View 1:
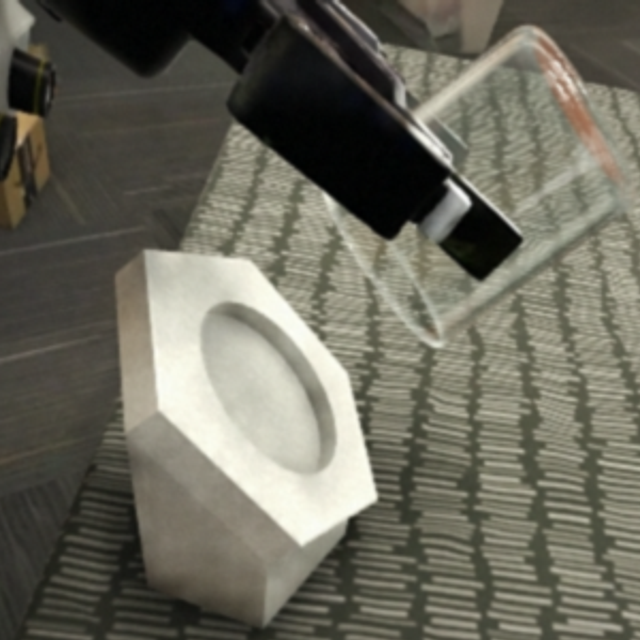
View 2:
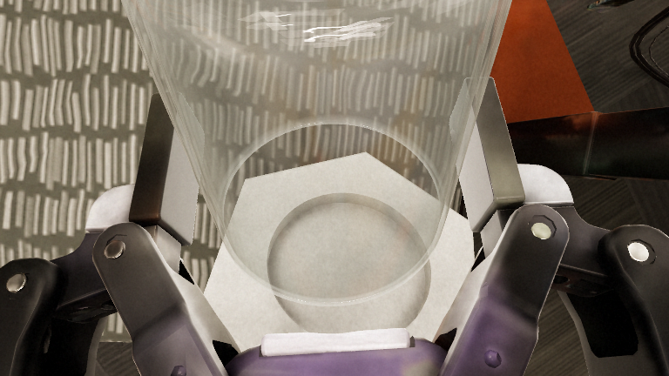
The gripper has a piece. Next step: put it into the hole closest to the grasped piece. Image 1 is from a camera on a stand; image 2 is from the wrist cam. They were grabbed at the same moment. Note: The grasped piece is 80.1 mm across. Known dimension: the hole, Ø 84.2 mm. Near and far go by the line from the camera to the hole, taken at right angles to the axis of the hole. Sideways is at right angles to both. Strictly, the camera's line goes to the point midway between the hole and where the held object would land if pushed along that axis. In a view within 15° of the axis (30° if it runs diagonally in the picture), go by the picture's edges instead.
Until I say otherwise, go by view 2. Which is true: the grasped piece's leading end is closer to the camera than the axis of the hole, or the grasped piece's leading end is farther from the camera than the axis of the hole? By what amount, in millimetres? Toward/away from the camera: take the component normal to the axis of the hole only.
Closer, 14 mm
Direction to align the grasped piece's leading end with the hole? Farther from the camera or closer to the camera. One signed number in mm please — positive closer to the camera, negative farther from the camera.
-14
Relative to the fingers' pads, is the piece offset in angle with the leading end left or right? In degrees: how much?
Left, 0.4°
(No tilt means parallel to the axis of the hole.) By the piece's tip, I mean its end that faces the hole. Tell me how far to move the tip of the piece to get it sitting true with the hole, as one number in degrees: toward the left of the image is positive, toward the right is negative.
7.8°
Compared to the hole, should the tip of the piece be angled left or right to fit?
Left.
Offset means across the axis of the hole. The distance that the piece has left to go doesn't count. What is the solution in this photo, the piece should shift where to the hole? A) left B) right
B
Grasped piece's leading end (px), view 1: (383, 265)
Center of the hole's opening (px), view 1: (274, 386)
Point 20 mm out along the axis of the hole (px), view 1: (308, 364)
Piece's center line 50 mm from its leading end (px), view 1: (488, 186)
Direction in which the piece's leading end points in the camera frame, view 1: [-0.79, 0.51, 0.33]
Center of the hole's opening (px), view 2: (350, 259)
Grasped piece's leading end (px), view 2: (331, 199)
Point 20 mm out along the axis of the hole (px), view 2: (356, 241)
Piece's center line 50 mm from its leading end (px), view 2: (325, 89)
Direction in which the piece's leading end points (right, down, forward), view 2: [0.02, 0.60, 0.80]
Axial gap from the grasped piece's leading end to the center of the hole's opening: 67 mm
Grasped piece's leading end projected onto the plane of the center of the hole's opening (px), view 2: (316, 276)
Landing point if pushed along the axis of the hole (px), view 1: (262, 348)
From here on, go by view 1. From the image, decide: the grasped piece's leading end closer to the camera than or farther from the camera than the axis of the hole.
Farther
